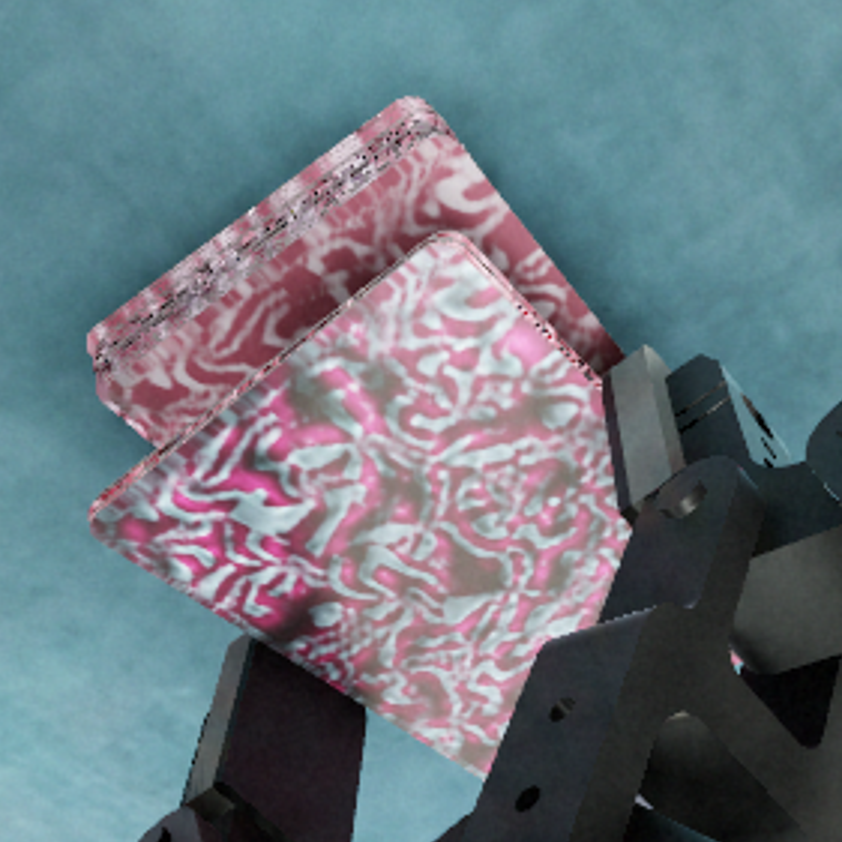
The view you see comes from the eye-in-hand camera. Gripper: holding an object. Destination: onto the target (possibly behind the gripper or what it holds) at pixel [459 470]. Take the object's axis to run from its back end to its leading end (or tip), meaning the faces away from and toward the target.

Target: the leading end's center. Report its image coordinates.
(481, 562)

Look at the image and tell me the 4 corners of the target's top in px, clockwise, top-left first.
(89, 392), (445, 120), (769, 536), (469, 713)

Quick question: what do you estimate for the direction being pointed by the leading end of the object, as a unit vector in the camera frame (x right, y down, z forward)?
[-0.15, -0.71, 0.69]

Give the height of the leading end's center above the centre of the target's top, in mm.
21 mm

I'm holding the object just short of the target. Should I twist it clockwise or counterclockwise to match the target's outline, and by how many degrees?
Clockwise, 3 degrees.

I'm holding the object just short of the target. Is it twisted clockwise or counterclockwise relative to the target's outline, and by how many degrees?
Counterclockwise, 3 degrees.

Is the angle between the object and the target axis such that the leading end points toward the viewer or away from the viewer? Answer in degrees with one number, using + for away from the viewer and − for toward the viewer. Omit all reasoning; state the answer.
-3

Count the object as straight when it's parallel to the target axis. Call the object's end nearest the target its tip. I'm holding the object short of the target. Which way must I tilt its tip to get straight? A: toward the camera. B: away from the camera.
B

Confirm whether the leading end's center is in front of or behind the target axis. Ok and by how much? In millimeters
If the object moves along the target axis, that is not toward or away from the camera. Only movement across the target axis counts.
in front, 1 mm

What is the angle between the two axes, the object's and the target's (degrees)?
3 degrees
